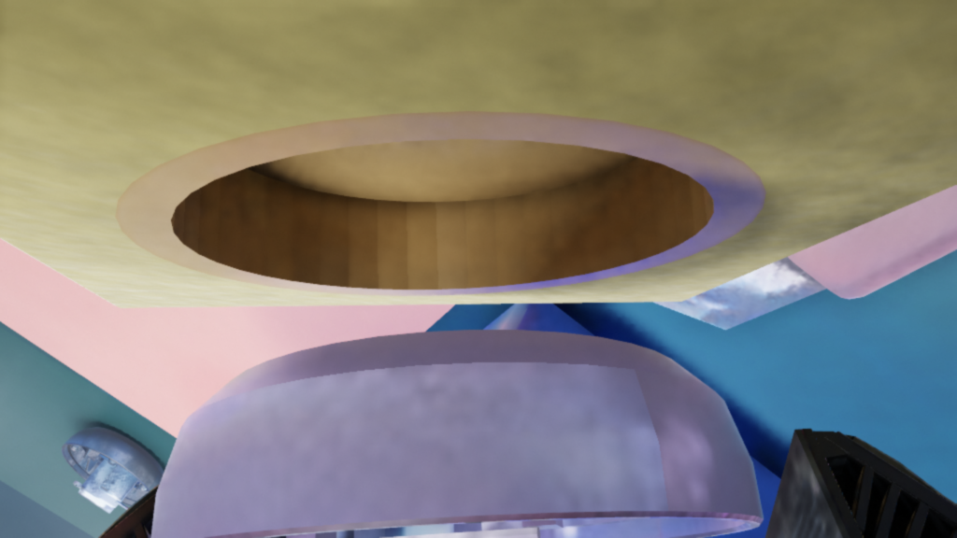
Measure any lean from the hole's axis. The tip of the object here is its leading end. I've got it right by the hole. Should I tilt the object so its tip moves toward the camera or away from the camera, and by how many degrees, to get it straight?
Tip toward the camera, 10.4°
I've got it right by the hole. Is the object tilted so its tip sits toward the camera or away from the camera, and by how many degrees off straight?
Tip away from the camera, 10.4°
